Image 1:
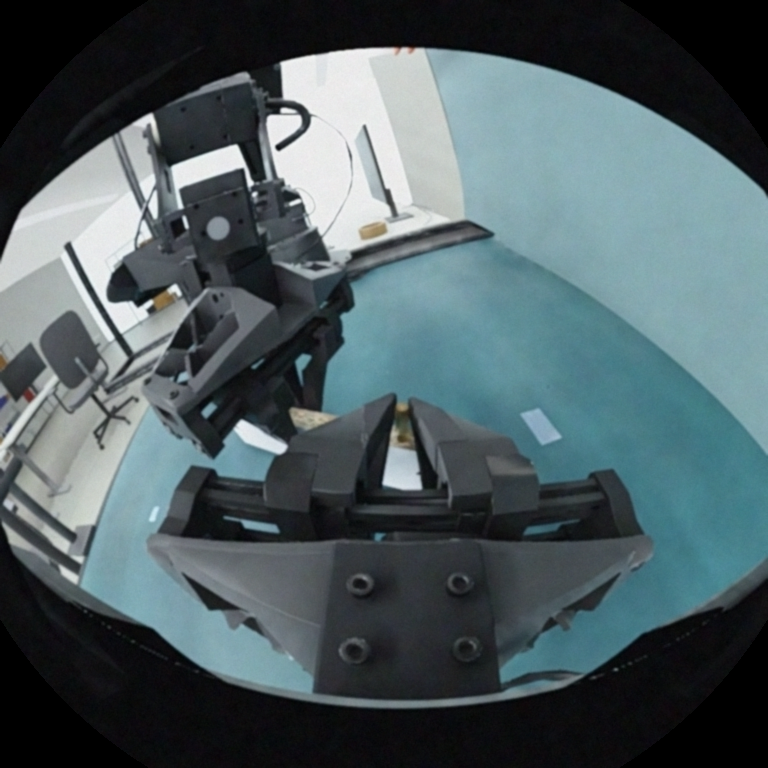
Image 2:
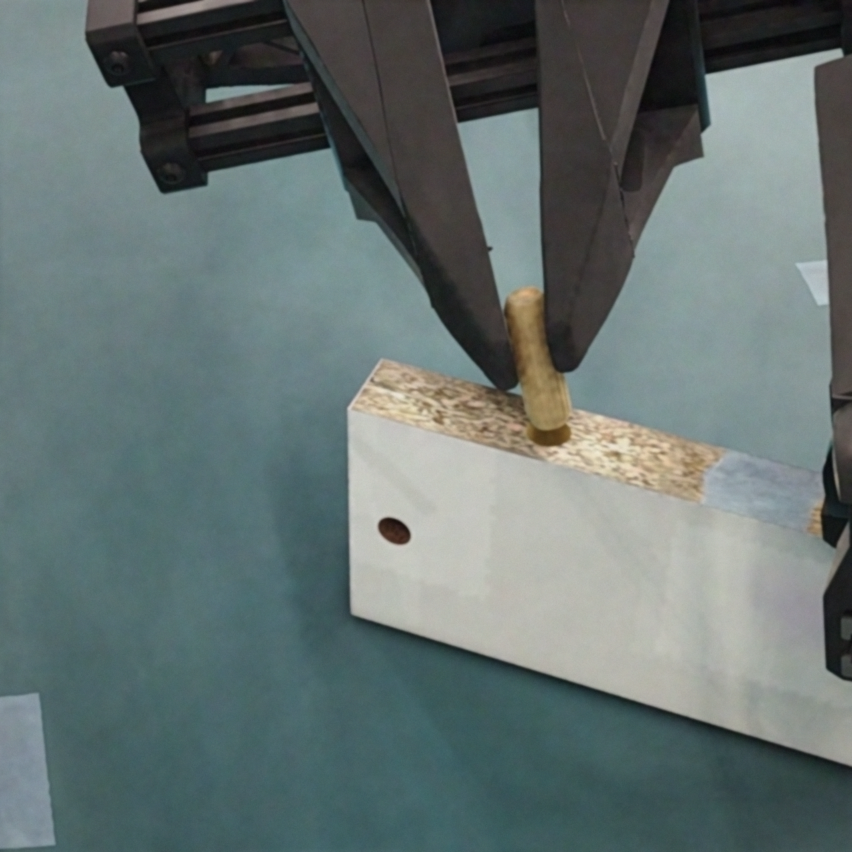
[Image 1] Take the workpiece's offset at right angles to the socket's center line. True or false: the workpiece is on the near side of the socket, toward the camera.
False

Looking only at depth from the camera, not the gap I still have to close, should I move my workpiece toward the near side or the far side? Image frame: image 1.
Toward the near side.

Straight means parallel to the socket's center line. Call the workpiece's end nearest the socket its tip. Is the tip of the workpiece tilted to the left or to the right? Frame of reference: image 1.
The tip is tilted to the left.

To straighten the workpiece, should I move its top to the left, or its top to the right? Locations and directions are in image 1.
Top to the left

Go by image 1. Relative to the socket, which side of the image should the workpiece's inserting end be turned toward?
Right

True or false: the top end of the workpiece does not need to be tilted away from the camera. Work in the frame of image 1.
False

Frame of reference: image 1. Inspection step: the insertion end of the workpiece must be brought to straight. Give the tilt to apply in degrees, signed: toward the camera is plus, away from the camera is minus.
14°

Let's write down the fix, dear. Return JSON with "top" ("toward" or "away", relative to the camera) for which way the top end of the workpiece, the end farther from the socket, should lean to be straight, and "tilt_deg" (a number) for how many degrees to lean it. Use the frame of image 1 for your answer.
{"top": "away", "tilt_deg": 14}
